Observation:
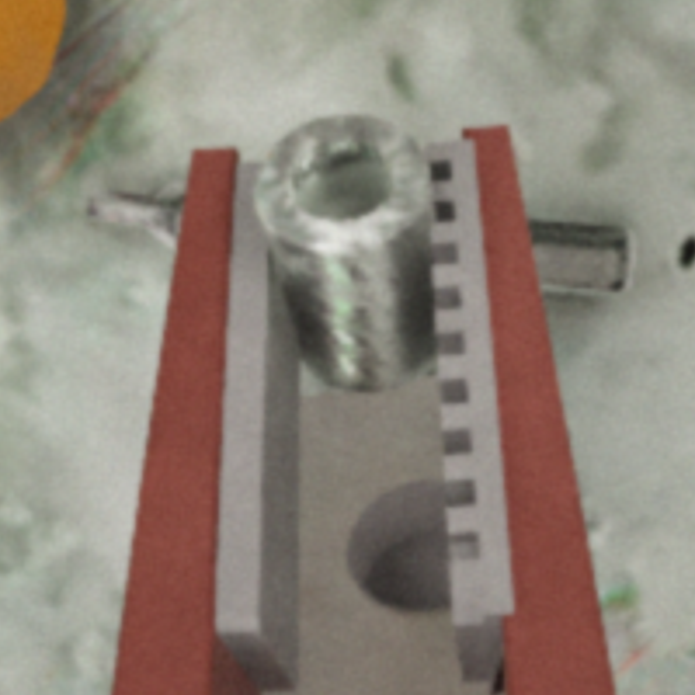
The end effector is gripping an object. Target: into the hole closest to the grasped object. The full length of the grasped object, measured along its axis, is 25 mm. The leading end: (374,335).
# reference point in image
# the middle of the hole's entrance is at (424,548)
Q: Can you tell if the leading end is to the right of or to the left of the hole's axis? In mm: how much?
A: 0 mm
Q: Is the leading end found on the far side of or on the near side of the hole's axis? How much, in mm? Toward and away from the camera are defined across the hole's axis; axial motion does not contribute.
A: 2 mm to the far side
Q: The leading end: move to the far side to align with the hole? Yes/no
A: No
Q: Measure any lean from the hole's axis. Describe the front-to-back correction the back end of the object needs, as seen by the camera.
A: Leaning away from the camera
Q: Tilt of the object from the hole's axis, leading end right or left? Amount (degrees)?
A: 0 degrees
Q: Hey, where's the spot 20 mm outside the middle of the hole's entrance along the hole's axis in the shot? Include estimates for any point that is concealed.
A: (408,475)
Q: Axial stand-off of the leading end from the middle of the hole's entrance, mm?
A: 44 mm
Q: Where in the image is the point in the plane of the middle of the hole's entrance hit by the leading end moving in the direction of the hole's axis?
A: (417,531)
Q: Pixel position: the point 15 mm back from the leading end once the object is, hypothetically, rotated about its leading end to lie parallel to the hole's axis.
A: (352,238)
